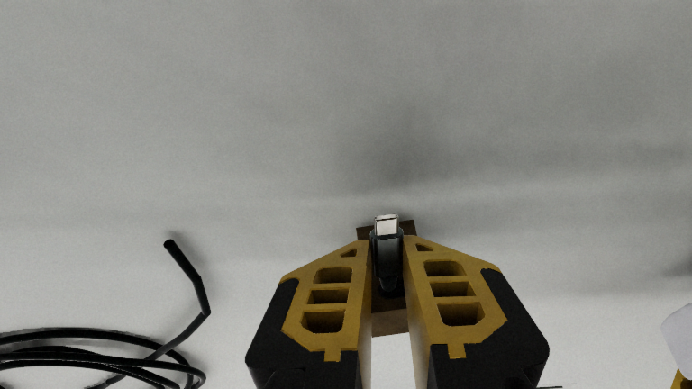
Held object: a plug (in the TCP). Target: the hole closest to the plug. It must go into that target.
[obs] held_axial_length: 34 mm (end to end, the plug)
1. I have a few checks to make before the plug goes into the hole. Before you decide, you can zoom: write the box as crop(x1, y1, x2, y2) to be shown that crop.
crop(320, 210, 460, 350)
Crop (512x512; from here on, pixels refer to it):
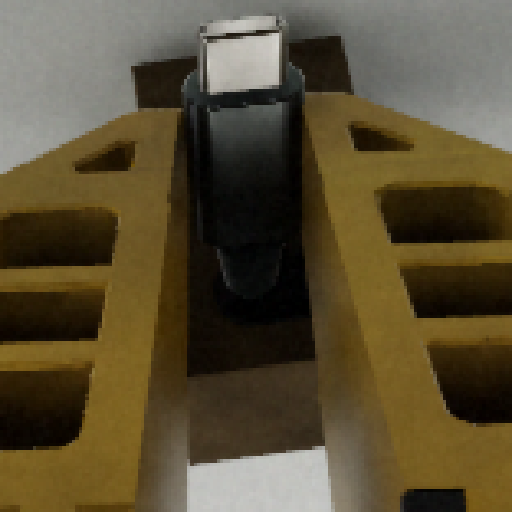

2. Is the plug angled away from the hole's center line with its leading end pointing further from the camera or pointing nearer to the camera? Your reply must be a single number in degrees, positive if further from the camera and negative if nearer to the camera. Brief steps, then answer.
Leading end at (251, 281)
30 mm back along its center line: (242, 60)
If it were straight, that would be at (237, 132)
The difference has a component of 77.8 px further from the camera
At about 9.49 px/mm, that's 77.8 / 9.49 = 8.2 mm
Its rear end leans asin(8.2 / 30) = 16° that way, so its leading end points nearer to the camera
So: -16

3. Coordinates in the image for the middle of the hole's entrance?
(280, 285)

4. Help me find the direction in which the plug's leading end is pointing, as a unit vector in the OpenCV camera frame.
[0.08, 0.80, 0.60]

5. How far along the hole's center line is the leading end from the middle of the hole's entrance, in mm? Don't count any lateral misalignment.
2.6 mm

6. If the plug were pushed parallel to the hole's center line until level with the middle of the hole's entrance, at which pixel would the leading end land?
(252, 292)

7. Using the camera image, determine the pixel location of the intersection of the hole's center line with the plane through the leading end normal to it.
(279, 274)
